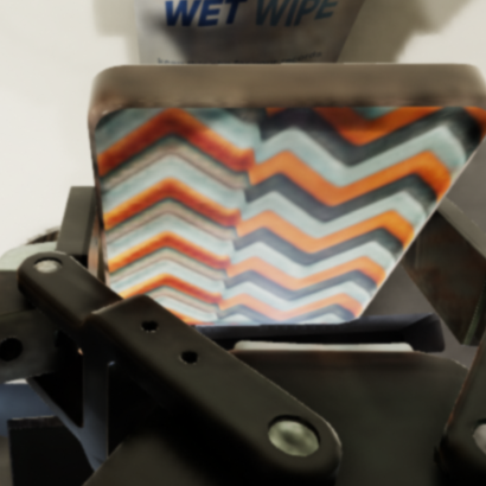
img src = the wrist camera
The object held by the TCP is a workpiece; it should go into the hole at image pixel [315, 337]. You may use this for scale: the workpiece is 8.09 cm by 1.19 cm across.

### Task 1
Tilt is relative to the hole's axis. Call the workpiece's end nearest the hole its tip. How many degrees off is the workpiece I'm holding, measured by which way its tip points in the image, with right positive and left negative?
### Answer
-6°

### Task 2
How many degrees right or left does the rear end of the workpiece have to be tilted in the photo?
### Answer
6° left.

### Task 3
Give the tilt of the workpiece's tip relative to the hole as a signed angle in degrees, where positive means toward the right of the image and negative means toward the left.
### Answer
-6°

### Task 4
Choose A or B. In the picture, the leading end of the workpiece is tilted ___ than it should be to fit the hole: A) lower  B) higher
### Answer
A

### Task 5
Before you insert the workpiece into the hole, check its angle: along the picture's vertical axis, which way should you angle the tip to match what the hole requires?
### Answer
Up

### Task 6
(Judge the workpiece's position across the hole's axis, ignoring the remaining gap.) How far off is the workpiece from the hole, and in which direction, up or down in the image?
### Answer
9 mm up

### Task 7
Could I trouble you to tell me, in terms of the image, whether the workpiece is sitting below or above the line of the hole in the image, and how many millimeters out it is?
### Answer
Above, 9 mm

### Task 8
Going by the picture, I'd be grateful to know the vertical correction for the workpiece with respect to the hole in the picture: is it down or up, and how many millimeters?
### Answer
Down, 9 mm

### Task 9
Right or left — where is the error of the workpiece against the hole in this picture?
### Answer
Left
